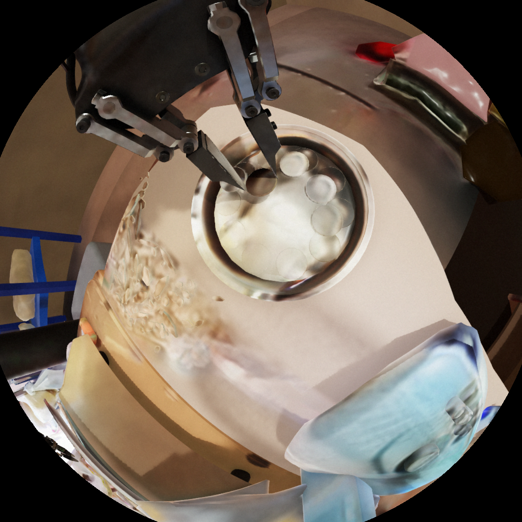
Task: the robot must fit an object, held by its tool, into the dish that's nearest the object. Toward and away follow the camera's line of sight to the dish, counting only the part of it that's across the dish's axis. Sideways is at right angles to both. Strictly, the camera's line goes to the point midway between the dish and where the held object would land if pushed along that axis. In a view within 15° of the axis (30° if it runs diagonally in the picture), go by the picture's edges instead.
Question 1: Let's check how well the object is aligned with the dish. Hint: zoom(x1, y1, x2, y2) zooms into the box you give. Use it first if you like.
zoom(90, 50, 410, 370)
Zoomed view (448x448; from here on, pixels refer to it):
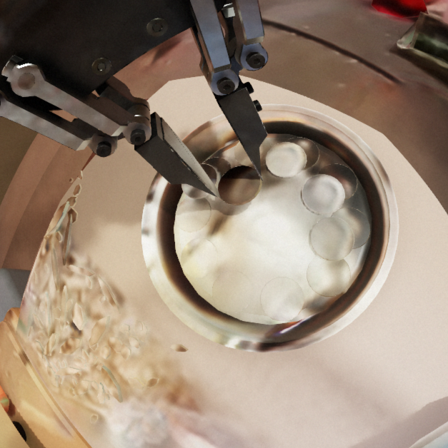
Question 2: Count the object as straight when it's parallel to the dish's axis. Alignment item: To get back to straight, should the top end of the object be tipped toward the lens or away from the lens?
The top end should be tipped 8.4° toward the lens.
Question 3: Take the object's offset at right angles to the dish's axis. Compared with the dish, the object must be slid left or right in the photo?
Right
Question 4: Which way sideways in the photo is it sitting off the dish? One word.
left
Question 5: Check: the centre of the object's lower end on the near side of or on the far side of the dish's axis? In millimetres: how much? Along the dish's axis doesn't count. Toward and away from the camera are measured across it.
far side, 18 mm
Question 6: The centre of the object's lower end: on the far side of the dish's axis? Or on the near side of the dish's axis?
far side
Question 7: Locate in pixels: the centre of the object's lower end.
(239, 185)
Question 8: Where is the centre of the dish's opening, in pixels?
(260, 211)
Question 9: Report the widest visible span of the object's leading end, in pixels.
45 px
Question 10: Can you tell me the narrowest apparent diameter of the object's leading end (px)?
36 px
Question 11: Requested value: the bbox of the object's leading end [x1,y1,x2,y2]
[218, 167, 262, 205]
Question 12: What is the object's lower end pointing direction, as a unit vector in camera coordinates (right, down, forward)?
[0.33, 0.12, 0.94]
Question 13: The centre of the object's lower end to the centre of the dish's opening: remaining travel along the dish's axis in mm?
3 mm
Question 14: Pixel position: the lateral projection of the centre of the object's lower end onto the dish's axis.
(259, 209)
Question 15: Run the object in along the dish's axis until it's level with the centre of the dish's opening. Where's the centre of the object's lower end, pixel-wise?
(241, 188)
